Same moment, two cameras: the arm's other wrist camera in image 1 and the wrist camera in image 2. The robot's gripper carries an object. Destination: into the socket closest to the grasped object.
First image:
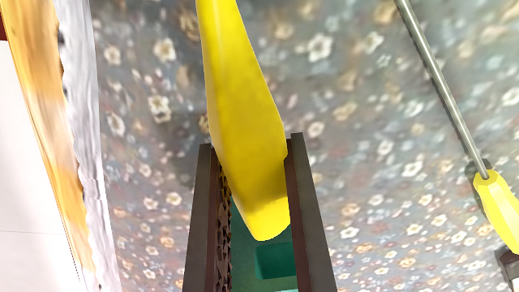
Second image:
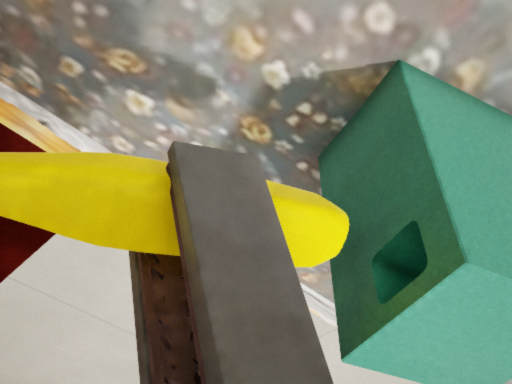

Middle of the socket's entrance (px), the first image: (278, 259)
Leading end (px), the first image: (269, 226)
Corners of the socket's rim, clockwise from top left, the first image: (254, 246), (299, 240), (304, 274), (255, 280)
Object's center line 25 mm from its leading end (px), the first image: (262, 195)
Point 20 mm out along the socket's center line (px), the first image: (272, 231)
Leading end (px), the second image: (334, 233)
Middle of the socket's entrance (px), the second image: (397, 262)
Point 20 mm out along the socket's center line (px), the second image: (333, 240)
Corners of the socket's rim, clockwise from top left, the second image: (370, 258), (415, 216), (429, 266), (379, 308)
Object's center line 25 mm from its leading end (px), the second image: (250, 220)
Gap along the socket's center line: 0.0186 m
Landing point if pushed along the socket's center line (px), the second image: (392, 253)
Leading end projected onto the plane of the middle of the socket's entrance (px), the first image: (274, 252)
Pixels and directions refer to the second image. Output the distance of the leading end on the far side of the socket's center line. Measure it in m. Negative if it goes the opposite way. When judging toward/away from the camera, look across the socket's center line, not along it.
0.0035
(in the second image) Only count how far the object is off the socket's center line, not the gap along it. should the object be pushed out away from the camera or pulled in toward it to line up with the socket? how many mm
pulled in toward the camera, 3.5 mm
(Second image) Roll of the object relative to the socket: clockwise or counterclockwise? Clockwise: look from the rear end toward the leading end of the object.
Counterclockwise
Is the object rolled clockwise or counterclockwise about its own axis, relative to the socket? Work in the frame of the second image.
Counterclockwise
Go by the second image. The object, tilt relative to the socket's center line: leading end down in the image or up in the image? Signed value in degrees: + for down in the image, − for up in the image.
-9
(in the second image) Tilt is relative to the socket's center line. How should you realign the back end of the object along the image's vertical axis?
Tilt it up
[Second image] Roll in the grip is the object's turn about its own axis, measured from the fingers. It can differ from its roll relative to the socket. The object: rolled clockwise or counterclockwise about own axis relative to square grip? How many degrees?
Counterclockwise, 27 deg
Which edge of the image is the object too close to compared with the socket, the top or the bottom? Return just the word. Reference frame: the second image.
top
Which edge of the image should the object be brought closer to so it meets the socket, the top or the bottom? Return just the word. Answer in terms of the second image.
bottom
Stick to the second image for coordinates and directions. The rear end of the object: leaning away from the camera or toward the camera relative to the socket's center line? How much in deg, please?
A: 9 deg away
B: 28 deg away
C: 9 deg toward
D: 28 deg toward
C
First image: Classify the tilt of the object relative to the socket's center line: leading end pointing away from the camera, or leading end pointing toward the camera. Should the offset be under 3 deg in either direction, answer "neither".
Away
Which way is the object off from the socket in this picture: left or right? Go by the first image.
left
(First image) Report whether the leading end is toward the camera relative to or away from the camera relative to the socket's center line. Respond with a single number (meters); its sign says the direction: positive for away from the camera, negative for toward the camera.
0.0039
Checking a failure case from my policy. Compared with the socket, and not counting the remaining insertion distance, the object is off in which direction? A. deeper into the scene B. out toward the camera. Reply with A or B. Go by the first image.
A
